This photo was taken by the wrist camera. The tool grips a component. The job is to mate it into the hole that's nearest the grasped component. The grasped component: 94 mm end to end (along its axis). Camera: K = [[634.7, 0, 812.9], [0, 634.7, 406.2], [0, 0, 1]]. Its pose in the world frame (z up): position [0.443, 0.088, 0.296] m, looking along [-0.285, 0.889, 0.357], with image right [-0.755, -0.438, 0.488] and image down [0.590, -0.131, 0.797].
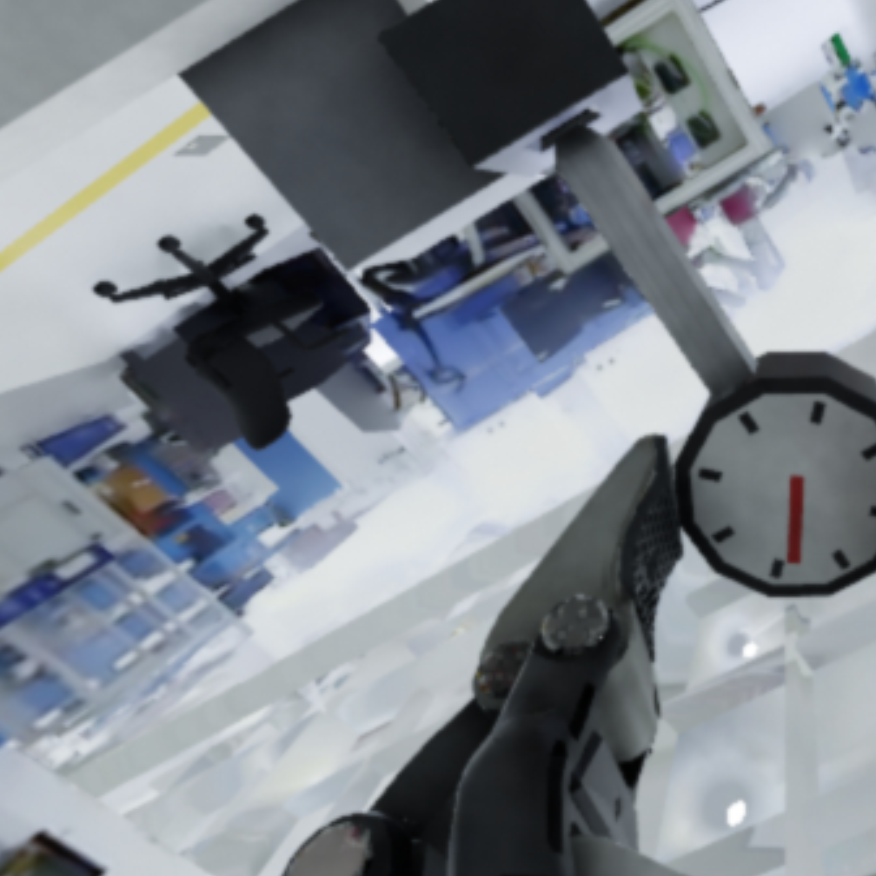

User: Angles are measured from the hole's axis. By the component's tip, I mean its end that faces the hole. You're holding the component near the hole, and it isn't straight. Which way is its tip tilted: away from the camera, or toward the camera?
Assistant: away
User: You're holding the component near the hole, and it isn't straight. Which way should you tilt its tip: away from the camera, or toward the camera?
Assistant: toward
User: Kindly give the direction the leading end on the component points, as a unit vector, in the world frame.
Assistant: [-0.01, 0.10, -1.00]
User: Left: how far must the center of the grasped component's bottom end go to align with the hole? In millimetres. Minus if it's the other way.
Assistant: +0.5
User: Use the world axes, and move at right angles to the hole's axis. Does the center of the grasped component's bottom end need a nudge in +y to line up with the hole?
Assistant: yes
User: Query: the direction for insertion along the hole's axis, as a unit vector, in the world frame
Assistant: [0.00, 0.00, -1.00]
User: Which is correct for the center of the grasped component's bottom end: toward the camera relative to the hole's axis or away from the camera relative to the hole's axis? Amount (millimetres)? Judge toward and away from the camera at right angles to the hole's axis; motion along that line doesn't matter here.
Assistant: Unclear from this view: probably between 13.0 mm toward and 2.0 mm toward. I'd look again from closer, or from another side.
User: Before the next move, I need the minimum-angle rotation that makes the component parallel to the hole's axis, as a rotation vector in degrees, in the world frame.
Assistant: [-6, -1, 0]
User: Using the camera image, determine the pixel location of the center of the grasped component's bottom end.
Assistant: (571, 132)
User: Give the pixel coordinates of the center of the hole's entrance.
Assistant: (566, 130)
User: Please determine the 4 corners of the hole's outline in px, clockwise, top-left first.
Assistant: (527, 145), (592, 106), (600, 116), (542, 151)
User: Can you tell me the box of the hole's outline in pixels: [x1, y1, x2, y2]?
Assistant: [527, 106, 600, 151]
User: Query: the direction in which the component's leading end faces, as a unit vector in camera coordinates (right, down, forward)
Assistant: [-0.52, -0.81, -0.26]
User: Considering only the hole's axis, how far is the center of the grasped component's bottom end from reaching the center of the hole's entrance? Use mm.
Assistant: 1.3 mm
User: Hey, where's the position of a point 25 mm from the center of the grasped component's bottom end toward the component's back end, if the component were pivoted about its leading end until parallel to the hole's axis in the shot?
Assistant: (657, 264)
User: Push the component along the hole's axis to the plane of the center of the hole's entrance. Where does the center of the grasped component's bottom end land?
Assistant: (566, 125)
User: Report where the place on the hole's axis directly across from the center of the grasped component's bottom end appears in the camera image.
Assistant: (570, 137)
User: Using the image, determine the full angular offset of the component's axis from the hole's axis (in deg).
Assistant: 5.7°
